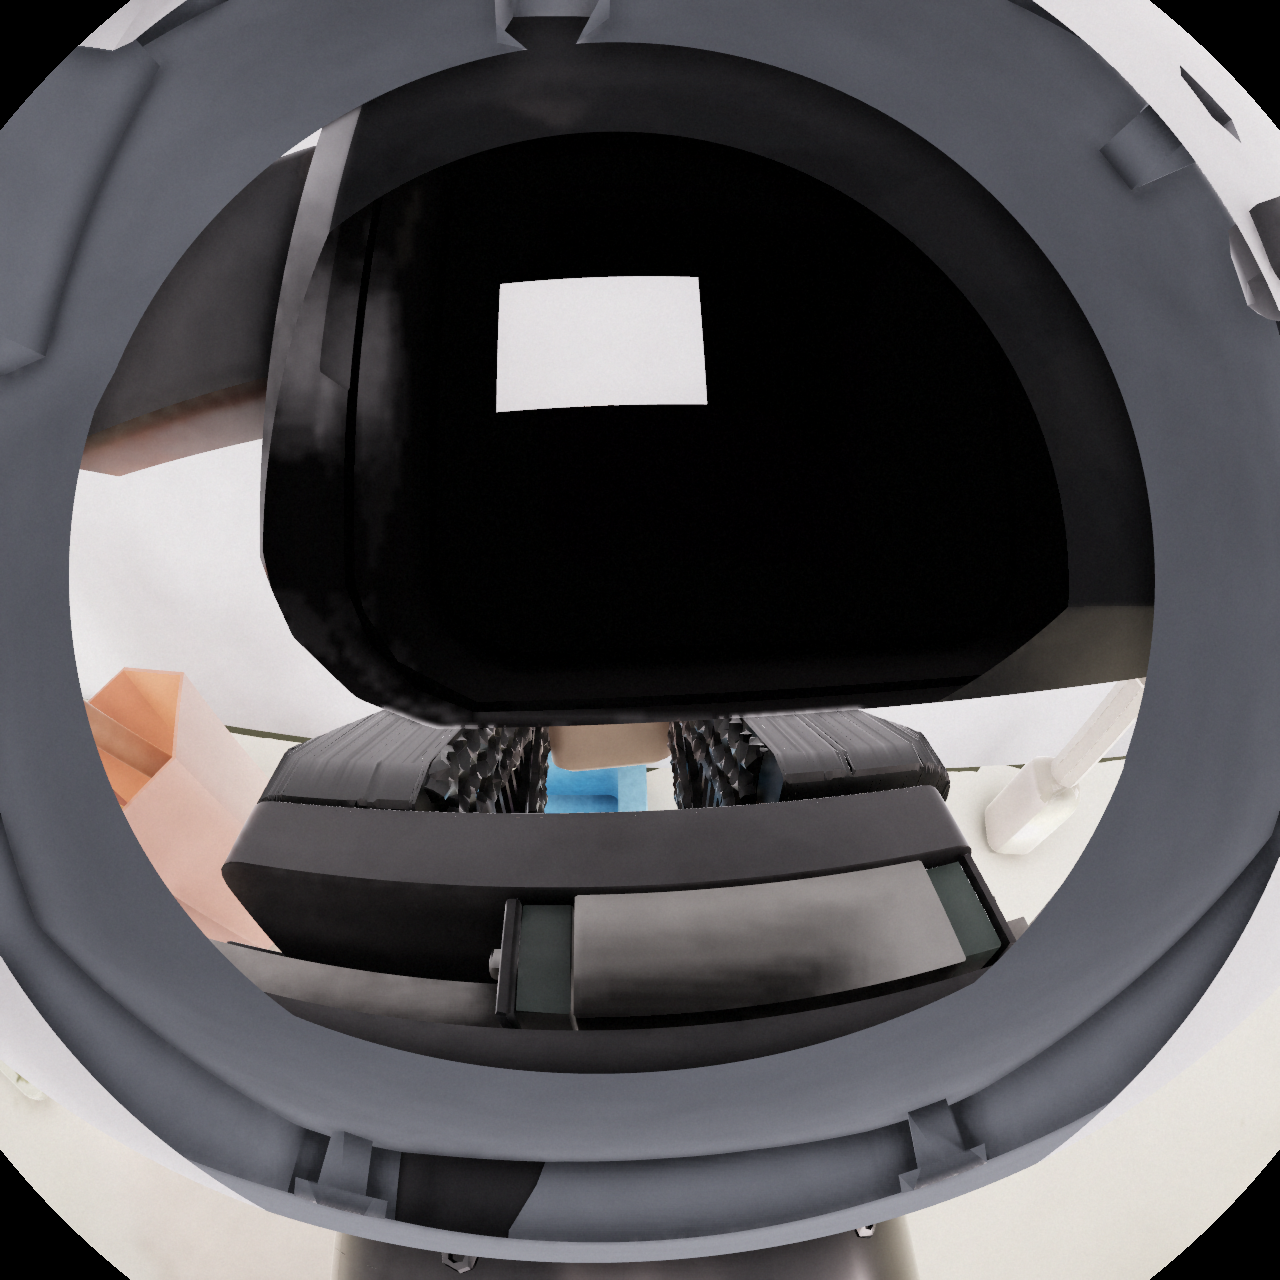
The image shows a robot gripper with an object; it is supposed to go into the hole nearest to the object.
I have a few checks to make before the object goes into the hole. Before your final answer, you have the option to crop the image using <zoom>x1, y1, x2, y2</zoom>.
<zoom>490, 580, 810, 900</zoom>
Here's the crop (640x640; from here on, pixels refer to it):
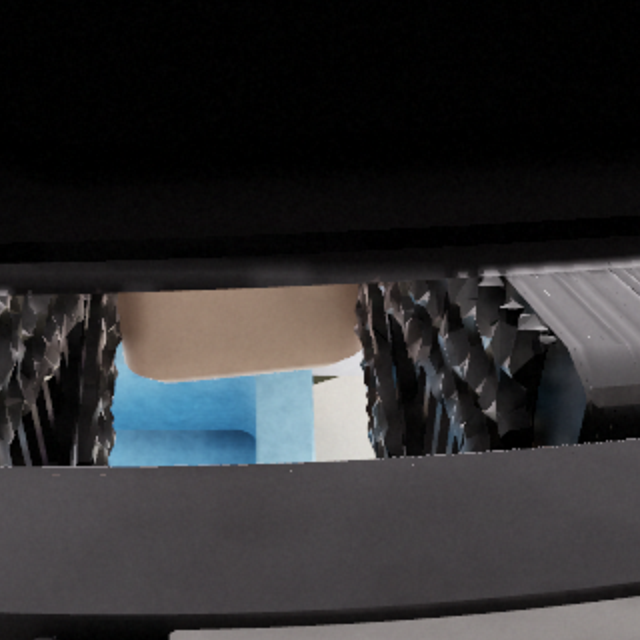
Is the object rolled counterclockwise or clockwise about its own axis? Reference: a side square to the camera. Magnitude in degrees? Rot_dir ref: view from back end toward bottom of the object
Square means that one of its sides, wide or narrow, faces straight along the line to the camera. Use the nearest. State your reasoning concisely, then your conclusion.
Across its bottom, its midline runs from (132, 329) to (347, 308)
Square to the camera, that would run from (132, 325) to (348, 313)
So it's rolled about 3° counterclockwise
=> Counterclockwise, 3°
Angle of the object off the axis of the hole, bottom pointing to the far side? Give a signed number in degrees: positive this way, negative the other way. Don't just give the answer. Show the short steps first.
If it were straight, the object would be seen about 35° from end-on
It's seen about 46° from end-on
Its back end leans 46 - 35 = 11° to the far side, so its bottom points to the near side
=> -11
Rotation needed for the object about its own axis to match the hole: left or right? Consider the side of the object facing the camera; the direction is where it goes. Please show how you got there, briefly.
Across its bottom, its midline runs from (132, 329) to (347, 308)
Matched to the hole, that would run from (133, 320) to (348, 317)
So it's rolled about 7° right
=> Left
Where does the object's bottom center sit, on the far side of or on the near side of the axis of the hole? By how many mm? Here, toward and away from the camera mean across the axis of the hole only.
Near side, 3.5 mm
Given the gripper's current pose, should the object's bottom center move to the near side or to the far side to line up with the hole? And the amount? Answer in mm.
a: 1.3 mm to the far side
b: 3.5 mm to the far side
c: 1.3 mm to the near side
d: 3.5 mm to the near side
b
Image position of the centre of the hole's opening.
(155, 431)
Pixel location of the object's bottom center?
(240, 319)
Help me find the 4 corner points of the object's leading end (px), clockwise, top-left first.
(130, 274), (333, 254), (362, 368), (135, 392)
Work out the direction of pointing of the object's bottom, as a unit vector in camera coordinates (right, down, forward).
[0.01, 0.83, 0.55]
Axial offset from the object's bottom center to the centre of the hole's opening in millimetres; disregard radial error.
30.7 mm
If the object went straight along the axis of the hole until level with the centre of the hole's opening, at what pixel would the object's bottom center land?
(249, 440)
